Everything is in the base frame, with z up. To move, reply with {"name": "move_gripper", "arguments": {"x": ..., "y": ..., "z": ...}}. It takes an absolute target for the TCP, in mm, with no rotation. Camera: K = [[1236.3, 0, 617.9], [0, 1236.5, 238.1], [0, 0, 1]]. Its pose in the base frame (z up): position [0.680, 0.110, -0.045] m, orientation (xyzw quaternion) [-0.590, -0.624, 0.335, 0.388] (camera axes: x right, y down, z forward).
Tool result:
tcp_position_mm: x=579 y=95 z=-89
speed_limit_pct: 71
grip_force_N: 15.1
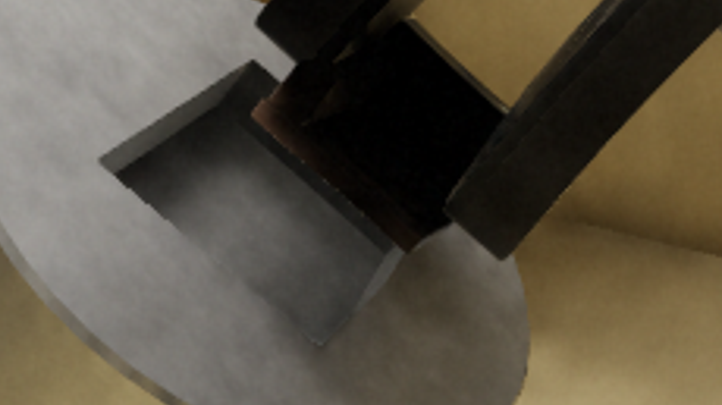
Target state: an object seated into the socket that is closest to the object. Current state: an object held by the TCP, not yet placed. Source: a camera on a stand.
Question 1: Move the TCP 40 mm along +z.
{"name": "move_gripper", "arguments": {"x": 579, "y": 95, "z": -49}}
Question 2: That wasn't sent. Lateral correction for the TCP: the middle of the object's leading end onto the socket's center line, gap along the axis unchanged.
{"name": "move_gripper", "arguments": {"x": 583, "y": 91, "z": -87}}
